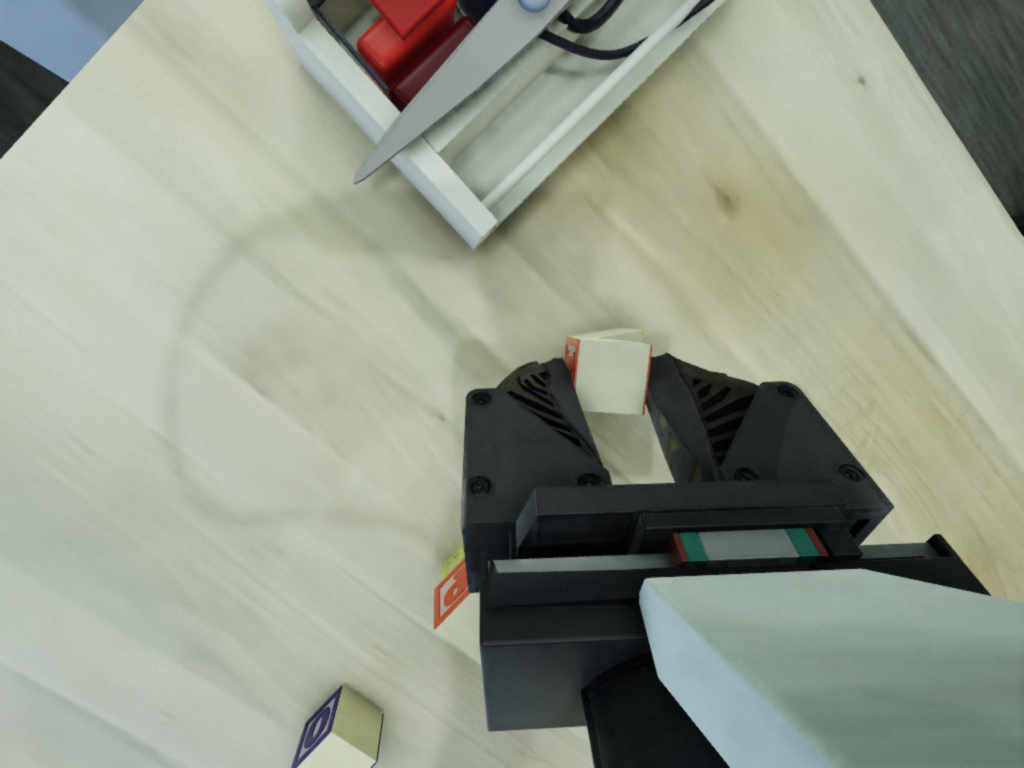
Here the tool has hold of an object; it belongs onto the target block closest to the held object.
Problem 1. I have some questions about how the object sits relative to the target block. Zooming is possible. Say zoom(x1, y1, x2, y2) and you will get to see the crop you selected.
zoom(470, 300, 650, 480)
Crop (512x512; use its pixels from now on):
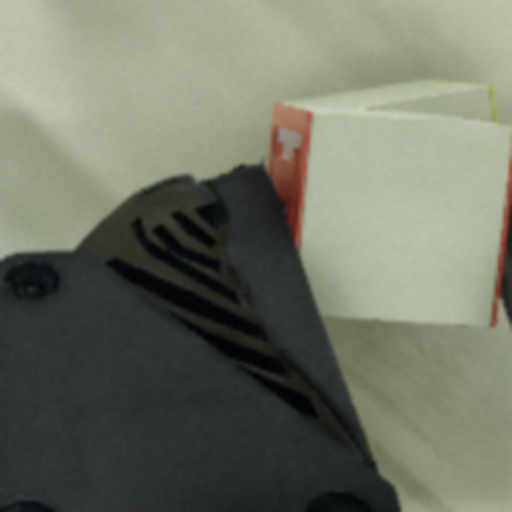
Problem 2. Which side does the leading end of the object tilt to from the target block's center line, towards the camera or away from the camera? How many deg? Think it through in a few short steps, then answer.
Leading end at [356, 198]
20 mm back along its center line: [387, 213]
If it were straight, that would be at [401, 215]
The difference has a component of 13.3 px towards the camera
At about 6.38 px/mm, that's 13.3 / 6.38 = 2.1 mm
Its back end leans asin(2.1 / 20) = 6° that way, so its leading end points away from the camera
Answer: away, 6 deg
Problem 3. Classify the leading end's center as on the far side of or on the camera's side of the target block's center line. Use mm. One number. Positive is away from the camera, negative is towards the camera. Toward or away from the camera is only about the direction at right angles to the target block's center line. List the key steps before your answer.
Leading end at [356, 198], target block at [417, 186]
Gap along the axis ≈ 2.8 mm
Pushed straight on, it lands at [350, 196]
Its miss has a component of 59.5 px towards the camera
Scale that way ≈ 5.72 px/mm
Offset = 59.5 / 5.72 = 10.4 mm
Answer: -10.4
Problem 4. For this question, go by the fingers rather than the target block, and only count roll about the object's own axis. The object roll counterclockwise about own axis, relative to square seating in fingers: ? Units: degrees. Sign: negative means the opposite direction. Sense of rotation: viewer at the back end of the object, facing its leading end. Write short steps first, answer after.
Across its leading end, its midline runs from [347, 285] to [365, 109]
Square in the fingers, that would run from [355, 285] to [357, 109]
So it's rolled about 5° clockwise
Answer: -5
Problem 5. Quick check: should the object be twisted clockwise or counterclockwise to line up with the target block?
counterclockwise
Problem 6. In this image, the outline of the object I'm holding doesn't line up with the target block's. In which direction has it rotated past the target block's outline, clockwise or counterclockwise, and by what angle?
Clockwise, 13°.
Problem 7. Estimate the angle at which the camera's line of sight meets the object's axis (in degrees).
15 deg
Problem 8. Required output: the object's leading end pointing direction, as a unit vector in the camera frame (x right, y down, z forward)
[-0.05, -0.14, 0.99]
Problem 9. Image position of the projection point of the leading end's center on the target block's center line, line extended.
[424, 188]
